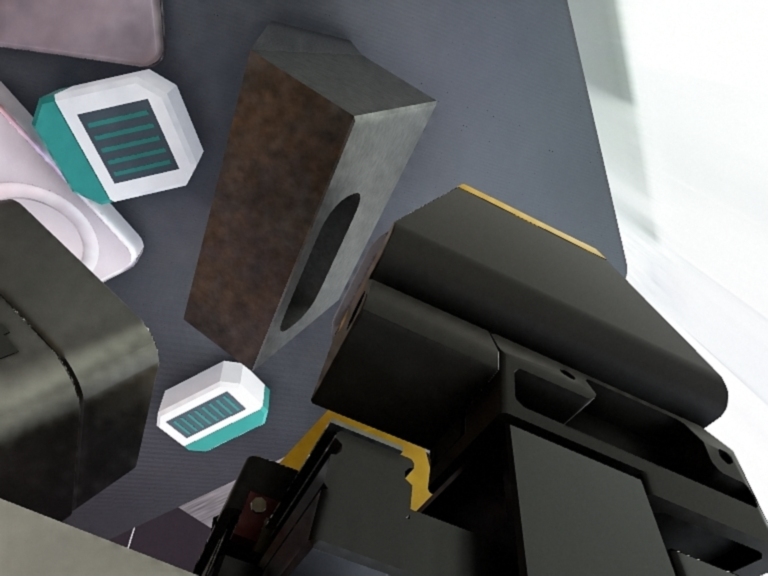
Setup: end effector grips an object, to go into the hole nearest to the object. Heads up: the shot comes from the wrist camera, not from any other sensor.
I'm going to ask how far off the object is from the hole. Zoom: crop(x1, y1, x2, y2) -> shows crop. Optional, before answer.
crop(180, 100, 420, 340)
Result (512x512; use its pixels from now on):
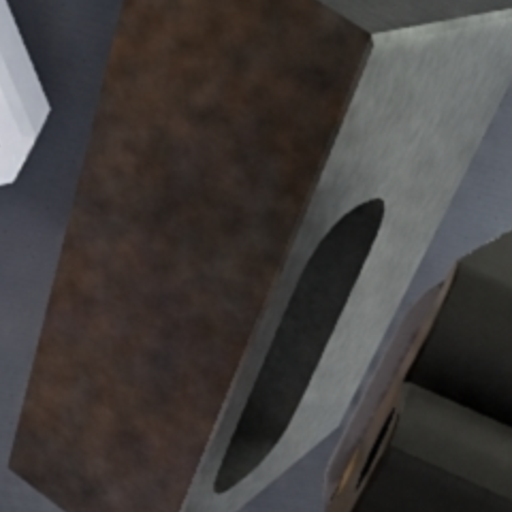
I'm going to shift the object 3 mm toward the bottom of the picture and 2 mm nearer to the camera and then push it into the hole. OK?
Yes. It's already straight, so go ahead.
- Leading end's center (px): (374, 383)
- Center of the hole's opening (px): (296, 355)
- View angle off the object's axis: 77°
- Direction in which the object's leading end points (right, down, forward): [-0.80, -0.58, 0.17]
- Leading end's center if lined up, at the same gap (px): (359, 400)
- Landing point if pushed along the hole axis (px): (312, 339)
